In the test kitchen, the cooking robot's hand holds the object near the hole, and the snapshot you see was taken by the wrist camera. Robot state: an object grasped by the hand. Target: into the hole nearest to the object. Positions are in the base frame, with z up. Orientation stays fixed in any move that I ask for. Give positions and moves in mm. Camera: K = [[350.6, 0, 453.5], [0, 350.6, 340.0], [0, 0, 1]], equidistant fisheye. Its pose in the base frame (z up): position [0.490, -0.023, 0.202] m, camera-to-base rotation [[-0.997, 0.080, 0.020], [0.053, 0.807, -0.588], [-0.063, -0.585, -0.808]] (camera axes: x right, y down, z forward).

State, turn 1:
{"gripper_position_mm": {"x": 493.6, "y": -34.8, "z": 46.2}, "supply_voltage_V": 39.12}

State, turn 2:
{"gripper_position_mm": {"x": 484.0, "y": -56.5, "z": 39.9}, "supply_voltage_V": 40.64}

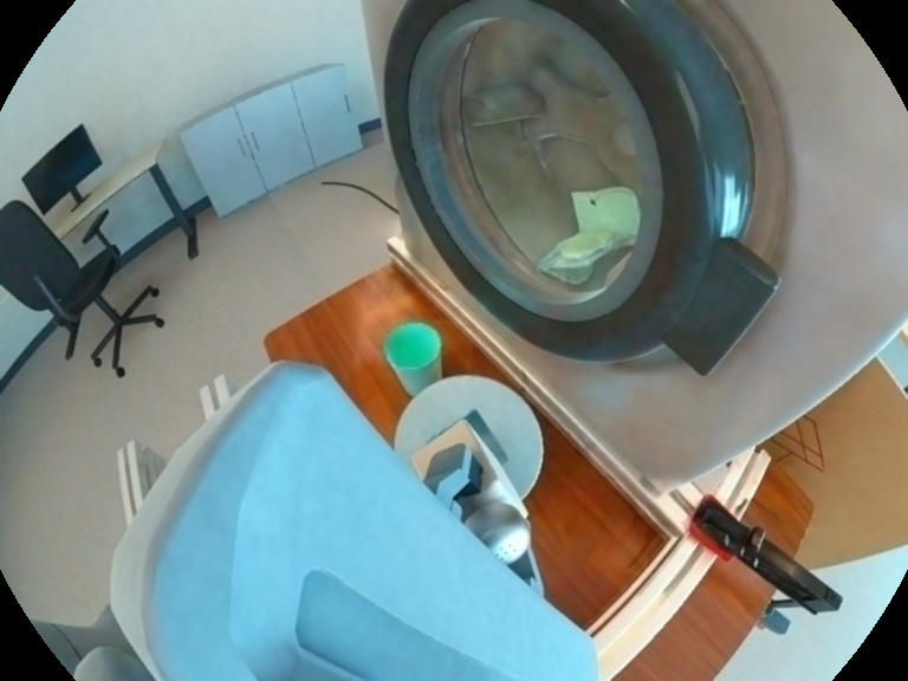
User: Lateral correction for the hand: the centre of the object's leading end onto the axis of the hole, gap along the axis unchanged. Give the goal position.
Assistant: {"x": 482.3, "y": -56.9, "z": 40.4}

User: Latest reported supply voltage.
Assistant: 40.64 V
